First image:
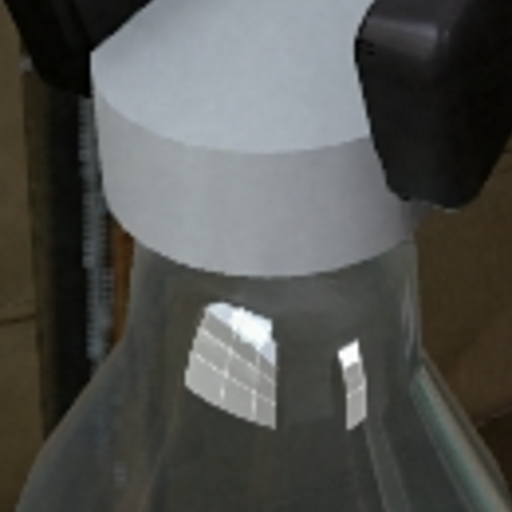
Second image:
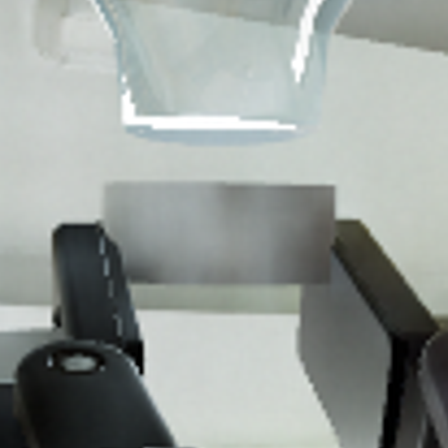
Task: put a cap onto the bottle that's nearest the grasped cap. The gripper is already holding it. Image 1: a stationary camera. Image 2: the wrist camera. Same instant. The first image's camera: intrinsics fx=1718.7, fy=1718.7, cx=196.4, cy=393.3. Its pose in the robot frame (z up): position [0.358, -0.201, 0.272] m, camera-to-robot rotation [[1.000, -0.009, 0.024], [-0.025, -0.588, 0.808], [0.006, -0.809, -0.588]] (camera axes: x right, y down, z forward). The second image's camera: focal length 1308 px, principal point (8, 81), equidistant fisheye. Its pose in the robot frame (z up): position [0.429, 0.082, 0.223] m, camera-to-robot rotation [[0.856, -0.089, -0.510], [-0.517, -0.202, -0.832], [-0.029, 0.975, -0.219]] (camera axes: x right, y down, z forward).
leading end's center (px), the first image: (273, 170)
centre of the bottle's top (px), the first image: (275, 240)
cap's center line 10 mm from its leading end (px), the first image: (271, 70)
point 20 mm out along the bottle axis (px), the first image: (283, 31)
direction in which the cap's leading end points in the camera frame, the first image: [0.05, 0.74, 0.67]
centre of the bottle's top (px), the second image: (222, 129)
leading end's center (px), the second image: (219, 184)
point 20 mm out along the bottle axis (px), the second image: (221, 286)
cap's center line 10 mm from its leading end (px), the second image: (218, 263)
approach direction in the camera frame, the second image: [0.03, -0.98, 0.22]
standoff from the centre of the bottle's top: 0.0071 m
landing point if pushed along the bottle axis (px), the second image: (219, 129)
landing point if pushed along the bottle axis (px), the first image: (270, 241)

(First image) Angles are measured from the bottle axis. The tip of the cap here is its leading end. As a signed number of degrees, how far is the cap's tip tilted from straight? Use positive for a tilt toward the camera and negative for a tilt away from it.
-7°

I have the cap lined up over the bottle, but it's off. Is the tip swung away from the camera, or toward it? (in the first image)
Away from the camera.

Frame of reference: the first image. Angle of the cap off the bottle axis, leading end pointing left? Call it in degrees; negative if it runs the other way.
-3

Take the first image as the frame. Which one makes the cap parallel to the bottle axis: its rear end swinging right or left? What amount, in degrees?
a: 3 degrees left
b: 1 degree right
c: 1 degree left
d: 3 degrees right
d

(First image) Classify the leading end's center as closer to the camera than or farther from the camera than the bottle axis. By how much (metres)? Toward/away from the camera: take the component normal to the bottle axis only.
closer, 0.0002 m

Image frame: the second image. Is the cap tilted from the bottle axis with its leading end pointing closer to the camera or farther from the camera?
closer

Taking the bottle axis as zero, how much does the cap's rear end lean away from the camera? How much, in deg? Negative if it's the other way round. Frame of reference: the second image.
7
